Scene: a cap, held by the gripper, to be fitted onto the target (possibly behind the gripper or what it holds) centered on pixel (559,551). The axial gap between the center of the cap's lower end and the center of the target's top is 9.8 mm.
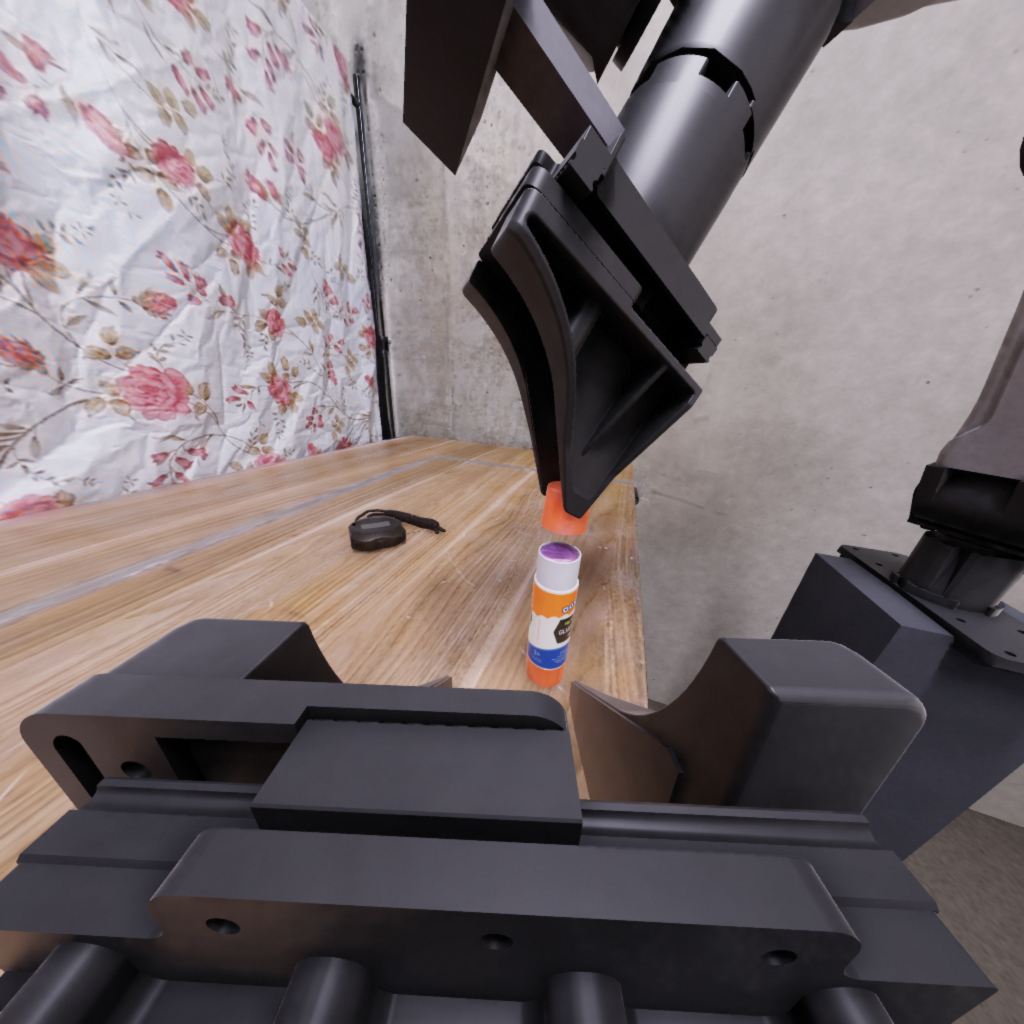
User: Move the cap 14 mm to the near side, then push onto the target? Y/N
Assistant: No. Tilt the cap's rear end 3° left and 3° to the near side, pivoting on its leading end. Then make that move, and push it straight on.
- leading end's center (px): [562, 526]
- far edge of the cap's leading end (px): [563, 518]
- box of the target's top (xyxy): [538, 541, 581, 563]
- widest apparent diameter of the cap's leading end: 45 px
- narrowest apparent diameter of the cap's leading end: 17 px
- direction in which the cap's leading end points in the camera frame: [-0.12, 0.93, 0.35]
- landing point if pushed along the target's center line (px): [561, 540]
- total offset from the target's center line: 14 mm
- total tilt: 5°
